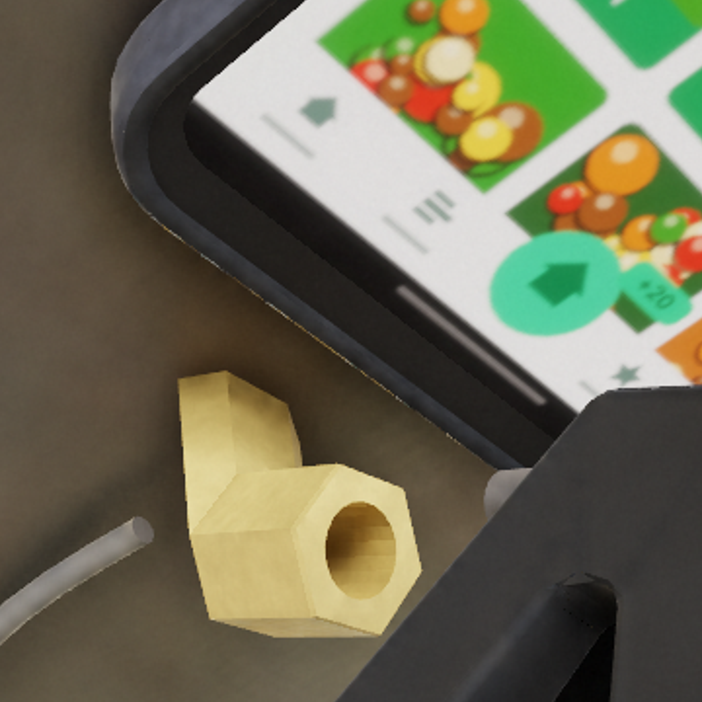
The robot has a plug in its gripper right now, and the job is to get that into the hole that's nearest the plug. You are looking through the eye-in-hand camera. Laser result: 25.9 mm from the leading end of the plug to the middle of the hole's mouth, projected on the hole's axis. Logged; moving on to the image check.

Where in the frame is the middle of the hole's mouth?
[361, 550]

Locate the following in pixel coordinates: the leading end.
[506, 503]

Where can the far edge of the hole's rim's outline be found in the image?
[396, 547]

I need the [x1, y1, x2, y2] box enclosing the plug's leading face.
[484, 470, 527, 536]

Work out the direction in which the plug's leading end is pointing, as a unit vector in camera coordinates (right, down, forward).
[-0.77, 0.07, 0.63]

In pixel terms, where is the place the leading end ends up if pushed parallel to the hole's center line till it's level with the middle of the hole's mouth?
[267, 520]

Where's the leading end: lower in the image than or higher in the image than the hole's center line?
higher

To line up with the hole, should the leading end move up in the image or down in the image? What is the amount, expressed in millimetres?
down, 3.0 mm

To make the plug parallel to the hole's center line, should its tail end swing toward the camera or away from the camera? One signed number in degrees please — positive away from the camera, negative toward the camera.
0

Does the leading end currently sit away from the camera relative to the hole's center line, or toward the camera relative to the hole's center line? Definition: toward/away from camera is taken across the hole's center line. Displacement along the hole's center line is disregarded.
toward

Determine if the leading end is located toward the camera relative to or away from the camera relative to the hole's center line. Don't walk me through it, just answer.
toward
